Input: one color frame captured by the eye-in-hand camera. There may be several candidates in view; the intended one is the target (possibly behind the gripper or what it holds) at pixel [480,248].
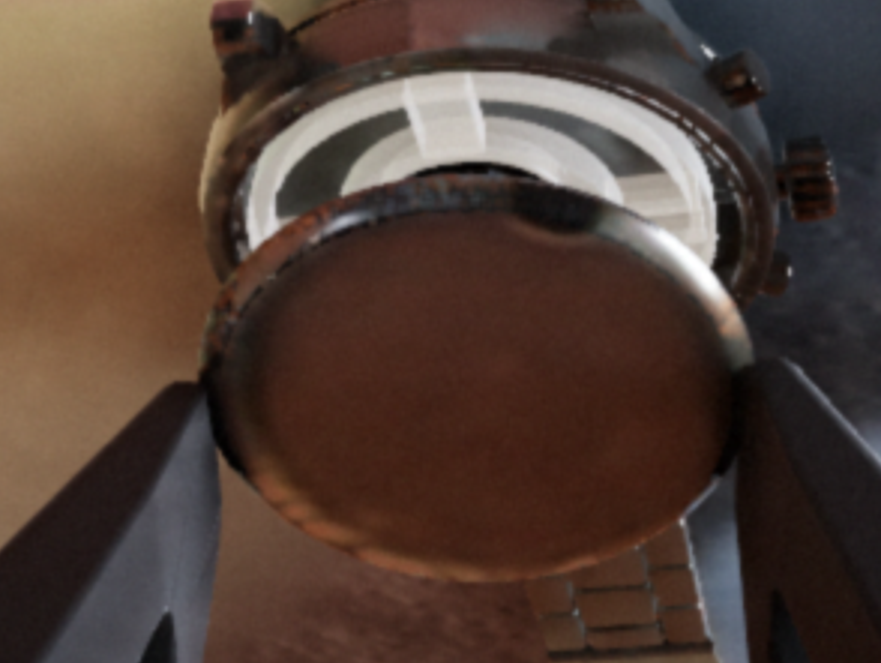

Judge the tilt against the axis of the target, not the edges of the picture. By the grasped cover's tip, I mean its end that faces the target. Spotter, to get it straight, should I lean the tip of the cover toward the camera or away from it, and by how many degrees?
Toward the camera, 11°
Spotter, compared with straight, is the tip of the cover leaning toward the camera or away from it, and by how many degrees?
Away from the camera, 11°
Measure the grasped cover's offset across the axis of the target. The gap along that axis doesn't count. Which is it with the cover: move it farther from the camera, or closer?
Move it closer to the camera, 1.0 mm.
